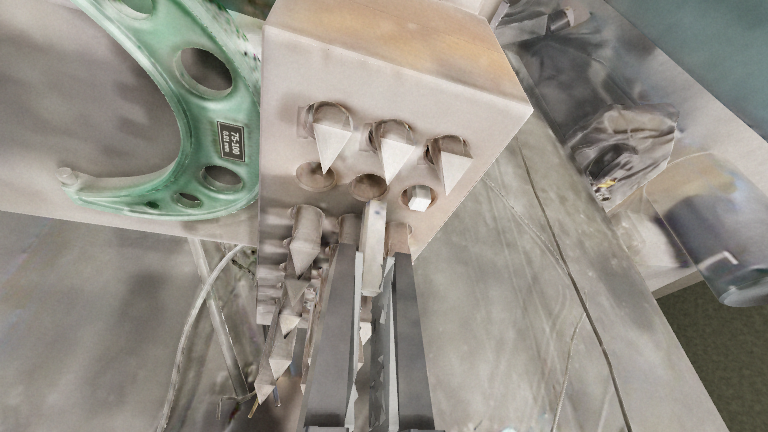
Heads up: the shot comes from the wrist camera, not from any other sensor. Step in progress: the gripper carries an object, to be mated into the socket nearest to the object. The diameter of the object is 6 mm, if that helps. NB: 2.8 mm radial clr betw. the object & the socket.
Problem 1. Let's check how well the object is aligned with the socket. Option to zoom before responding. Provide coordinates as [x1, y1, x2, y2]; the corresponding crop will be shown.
[290, 150, 440, 300]
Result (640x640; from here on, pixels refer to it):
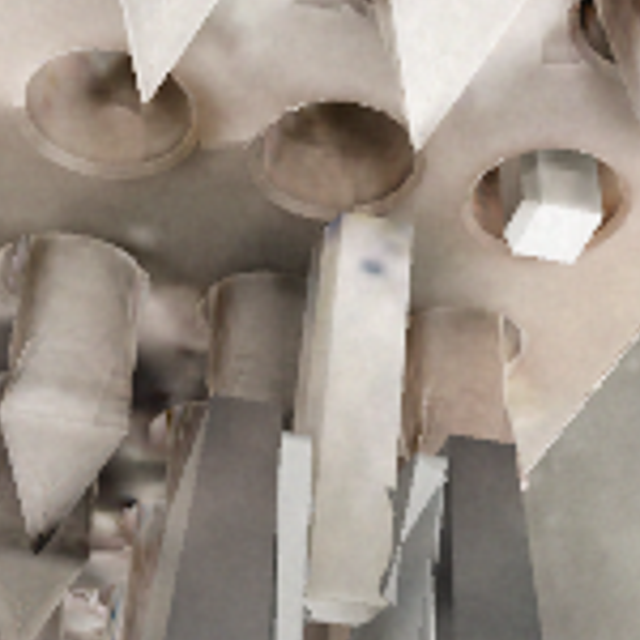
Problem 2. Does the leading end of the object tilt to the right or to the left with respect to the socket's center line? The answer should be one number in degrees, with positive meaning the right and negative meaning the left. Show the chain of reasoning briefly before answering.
Leading end at [360, 236]
20 mm back along its center line: [336, 506]
If it were straight, that would be at [358, 484]
The difference has a component of 21.2 px to the left
At about 15.8 px/mm, that's 21.2 / 15.8 = 1.3 mm
Its rear end leans asin(1.3 / 20) = 4° that way, so its leading end points to the right
Answer: +4
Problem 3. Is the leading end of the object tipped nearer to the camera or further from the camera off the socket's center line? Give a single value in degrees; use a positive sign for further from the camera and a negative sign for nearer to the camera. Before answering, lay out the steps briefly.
Leading end at [360, 236]
20 mm back along its center line: [336, 506]
If it were straight, that would be at [358, 484]
The difference has a component of 27.4 px further from the camera
At about 7.61 px/mm, that's 27.4 / 7.61 = 3.6 mm
Its rear end leans asin(3.6 / 20) = 10° that way, so its leading end points nearer to the camera
Answer: -10
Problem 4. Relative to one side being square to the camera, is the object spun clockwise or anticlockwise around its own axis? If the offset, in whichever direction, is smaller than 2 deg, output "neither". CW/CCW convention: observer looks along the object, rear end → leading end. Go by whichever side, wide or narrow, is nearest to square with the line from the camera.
clockwise
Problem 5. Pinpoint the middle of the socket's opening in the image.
[336, 163]
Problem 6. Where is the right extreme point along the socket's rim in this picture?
[418, 164]
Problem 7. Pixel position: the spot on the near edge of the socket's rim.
[337, 105]
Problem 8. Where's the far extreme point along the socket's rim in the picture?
[336, 215]
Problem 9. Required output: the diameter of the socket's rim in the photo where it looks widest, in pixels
162
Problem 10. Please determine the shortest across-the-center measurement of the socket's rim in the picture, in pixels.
108
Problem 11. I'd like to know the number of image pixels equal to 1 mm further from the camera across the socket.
9.1
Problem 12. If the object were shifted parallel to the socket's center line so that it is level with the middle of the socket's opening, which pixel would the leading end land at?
[360, 164]
